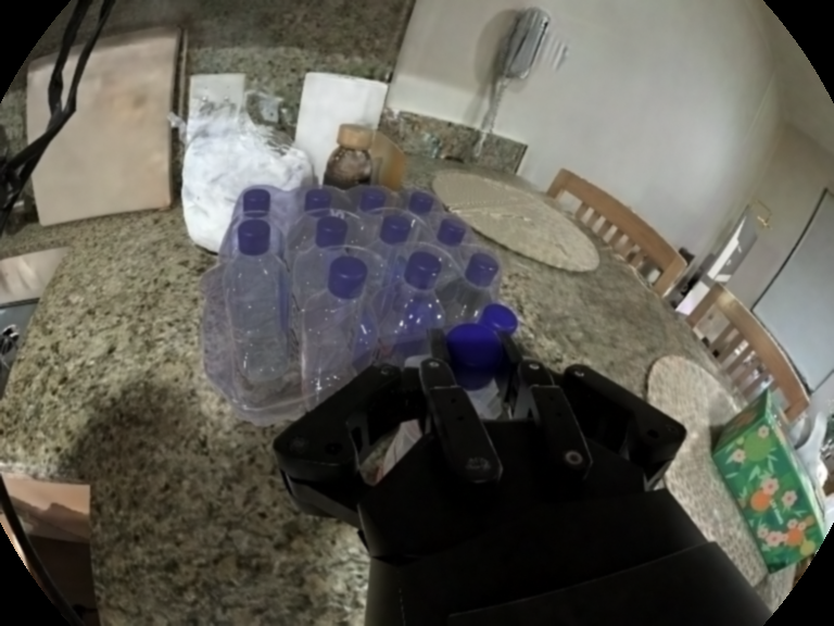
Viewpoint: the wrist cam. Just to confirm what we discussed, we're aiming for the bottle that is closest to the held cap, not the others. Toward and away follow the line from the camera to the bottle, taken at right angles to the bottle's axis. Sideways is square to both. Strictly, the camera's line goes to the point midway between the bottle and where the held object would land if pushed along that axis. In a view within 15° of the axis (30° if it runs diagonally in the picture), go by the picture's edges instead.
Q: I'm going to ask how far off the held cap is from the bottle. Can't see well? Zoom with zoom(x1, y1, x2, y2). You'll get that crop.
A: zoom(360, 290, 530, 460)
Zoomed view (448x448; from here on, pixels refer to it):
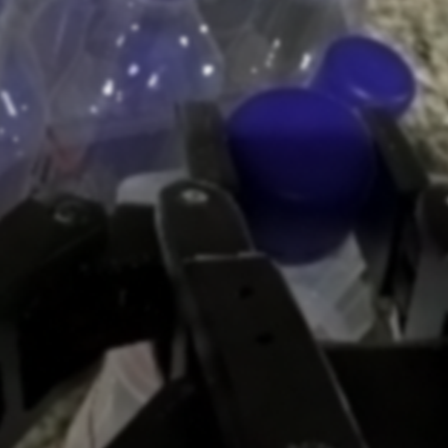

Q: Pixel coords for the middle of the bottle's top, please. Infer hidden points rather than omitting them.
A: (325, 297)

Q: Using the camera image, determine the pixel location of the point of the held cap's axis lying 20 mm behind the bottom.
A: (301, 139)

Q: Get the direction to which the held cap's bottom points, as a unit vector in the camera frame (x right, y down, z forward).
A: [-0.05, 0.71, 0.71]

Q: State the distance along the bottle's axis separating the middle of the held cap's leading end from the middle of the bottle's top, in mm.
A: 17.5 mm

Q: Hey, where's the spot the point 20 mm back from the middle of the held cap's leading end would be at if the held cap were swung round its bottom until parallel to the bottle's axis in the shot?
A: (324, 137)

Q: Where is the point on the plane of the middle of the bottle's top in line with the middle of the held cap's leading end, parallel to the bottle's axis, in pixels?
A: (251, 253)

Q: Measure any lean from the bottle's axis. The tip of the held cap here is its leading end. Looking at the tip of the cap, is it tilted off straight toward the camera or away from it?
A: Away

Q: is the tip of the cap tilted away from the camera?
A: yes

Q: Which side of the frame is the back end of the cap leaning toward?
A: Left
